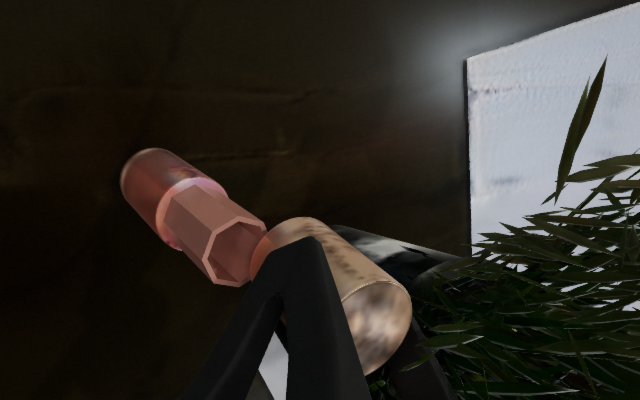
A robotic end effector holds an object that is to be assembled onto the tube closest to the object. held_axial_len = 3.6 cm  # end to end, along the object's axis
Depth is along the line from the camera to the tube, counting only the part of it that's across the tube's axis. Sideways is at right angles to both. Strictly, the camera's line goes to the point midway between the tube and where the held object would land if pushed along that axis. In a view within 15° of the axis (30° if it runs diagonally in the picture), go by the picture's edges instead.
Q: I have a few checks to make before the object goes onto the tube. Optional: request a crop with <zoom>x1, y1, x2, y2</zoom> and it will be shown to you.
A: <zoom>120, 140, 380, 400</zoom>
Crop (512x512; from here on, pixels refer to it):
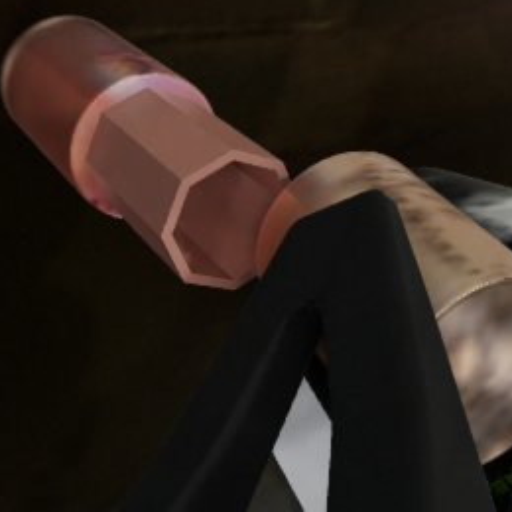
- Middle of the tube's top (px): (234, 221)
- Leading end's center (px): (340, 235)
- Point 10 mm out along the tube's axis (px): (267, 249)
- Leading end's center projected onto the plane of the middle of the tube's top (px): (317, 217)
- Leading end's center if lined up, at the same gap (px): (256, 239)
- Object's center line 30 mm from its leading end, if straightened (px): (472, 332)

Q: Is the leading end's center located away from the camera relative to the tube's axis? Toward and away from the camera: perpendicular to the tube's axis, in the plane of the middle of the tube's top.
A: Yes

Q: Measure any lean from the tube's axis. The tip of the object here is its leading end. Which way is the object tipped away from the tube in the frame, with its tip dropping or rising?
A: rising

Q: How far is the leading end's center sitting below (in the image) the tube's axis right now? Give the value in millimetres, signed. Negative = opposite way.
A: -7

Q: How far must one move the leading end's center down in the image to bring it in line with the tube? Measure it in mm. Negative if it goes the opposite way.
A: 7
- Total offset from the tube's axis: 13 mm
